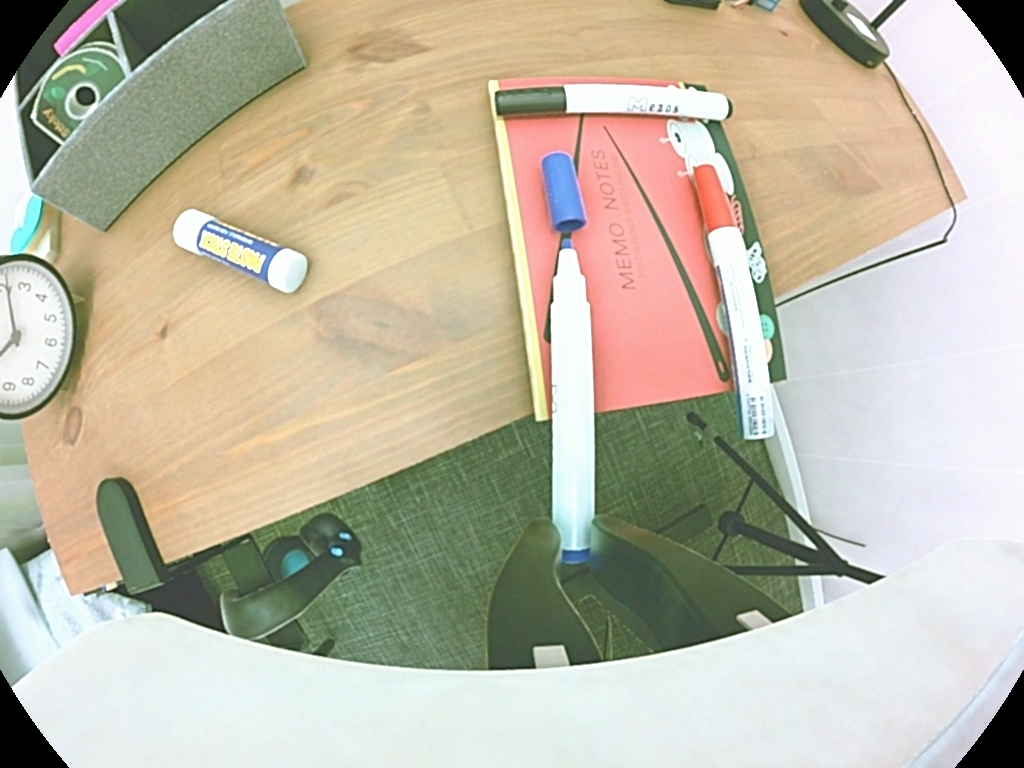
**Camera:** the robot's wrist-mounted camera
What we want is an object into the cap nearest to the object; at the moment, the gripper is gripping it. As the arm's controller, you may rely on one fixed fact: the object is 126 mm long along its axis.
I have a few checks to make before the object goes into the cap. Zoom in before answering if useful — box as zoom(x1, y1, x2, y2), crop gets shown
zoom(500, 180, 620, 300)
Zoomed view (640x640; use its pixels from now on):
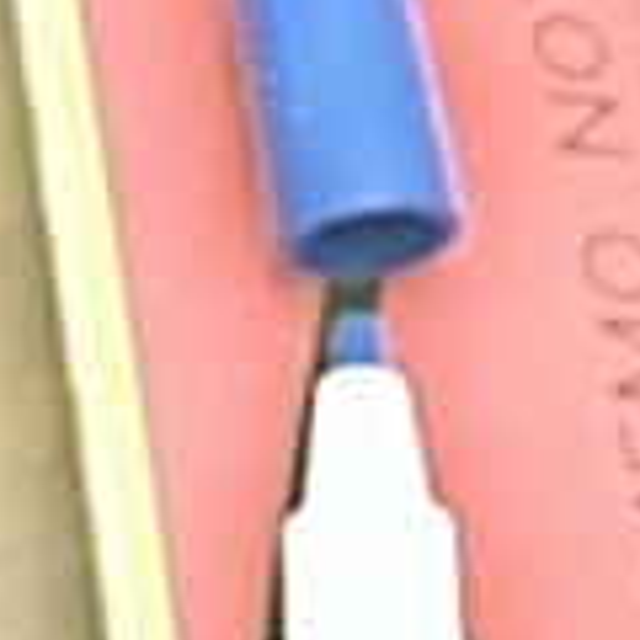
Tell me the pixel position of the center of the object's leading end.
x=356, y=322
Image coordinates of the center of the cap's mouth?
x=371, y=242
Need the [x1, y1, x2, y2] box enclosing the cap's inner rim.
[294, 209, 447, 274]
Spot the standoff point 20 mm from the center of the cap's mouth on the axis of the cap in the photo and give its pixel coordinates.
x=414, y=475
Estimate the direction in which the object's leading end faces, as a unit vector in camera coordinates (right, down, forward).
[0.00, -0.99, 0.16]
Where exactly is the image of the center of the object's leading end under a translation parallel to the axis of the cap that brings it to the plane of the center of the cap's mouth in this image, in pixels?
x=341, y=237
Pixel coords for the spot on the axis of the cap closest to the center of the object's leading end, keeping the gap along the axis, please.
x=387, y=326
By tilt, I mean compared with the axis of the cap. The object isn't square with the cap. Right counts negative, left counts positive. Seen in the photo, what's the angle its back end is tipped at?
6°
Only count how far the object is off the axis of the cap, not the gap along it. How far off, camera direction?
1.9 mm too close to the camera.
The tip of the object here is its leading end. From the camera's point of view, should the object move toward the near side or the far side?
Toward the far side.
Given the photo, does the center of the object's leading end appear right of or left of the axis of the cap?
Left
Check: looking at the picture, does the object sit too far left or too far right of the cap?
Too far left
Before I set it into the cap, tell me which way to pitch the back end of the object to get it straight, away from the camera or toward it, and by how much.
Away from the camera by 7°
